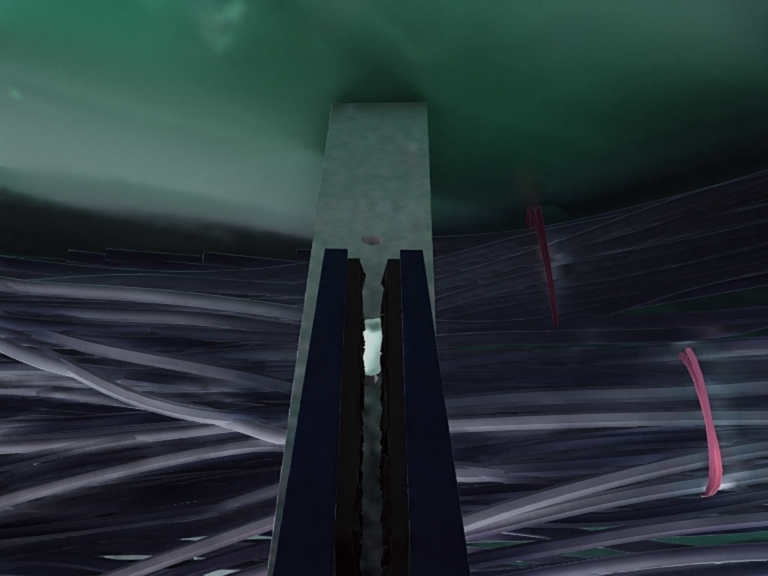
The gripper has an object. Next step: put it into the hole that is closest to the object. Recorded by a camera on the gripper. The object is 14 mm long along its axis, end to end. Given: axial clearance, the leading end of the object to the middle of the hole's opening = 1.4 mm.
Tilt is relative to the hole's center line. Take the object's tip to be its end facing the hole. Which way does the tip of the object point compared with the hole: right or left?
Left
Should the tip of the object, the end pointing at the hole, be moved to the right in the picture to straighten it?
Yes
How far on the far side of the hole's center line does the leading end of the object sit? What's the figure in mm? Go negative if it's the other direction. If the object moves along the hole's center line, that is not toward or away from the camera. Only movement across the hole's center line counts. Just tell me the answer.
-0.2
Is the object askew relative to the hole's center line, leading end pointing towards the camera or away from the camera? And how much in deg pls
0 degrees
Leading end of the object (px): (370, 375)
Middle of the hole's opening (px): (365, 379)
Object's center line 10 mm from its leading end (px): (372, 338)
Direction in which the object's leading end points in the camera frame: [-0.04, 0.73, 0.68]
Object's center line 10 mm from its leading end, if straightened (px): (368, 337)
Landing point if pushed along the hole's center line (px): (371, 380)
